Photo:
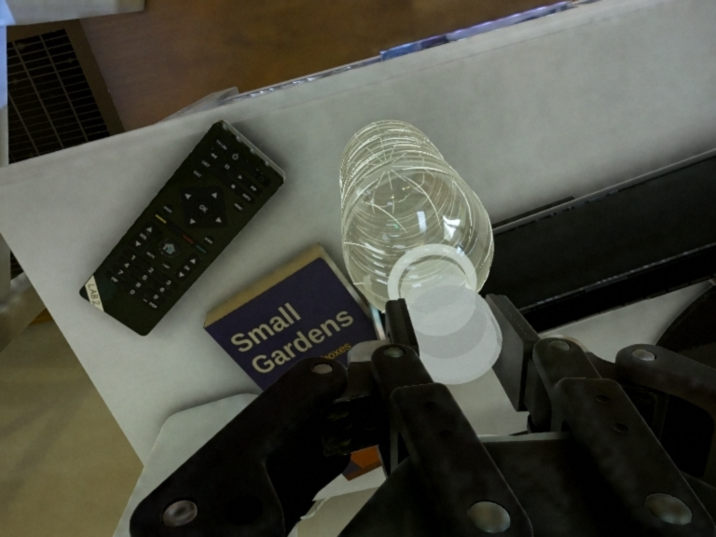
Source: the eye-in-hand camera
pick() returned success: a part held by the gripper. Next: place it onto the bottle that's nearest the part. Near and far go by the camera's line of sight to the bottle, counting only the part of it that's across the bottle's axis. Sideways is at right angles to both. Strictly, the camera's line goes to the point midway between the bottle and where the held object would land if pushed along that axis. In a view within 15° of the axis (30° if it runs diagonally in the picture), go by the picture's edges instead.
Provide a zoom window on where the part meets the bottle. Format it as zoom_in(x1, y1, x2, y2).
zoom_in(360, 240, 510, 390)
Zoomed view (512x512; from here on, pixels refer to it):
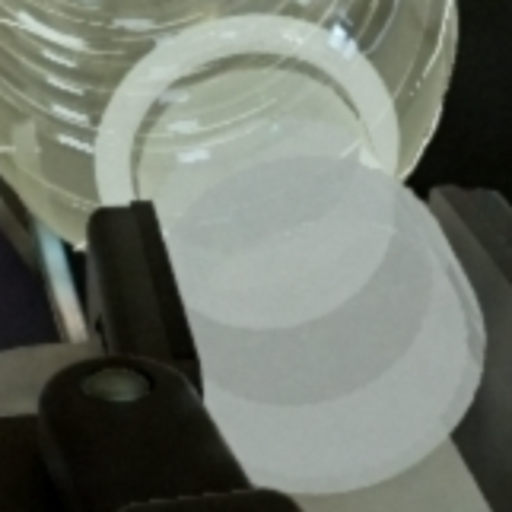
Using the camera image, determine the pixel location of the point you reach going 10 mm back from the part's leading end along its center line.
x=320, y=345
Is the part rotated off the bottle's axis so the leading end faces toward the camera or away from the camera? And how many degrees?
away, 4 degrees
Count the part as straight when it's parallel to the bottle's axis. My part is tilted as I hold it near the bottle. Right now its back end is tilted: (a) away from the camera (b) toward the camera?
b
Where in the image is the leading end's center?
x=299, y=292
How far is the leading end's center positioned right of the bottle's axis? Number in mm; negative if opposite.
0
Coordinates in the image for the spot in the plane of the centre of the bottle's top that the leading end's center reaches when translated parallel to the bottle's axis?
x=290, y=267
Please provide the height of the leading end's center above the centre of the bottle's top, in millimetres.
5 mm
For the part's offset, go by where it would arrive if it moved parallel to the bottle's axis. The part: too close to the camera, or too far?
Too far
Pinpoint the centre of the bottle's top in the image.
x=273, y=226
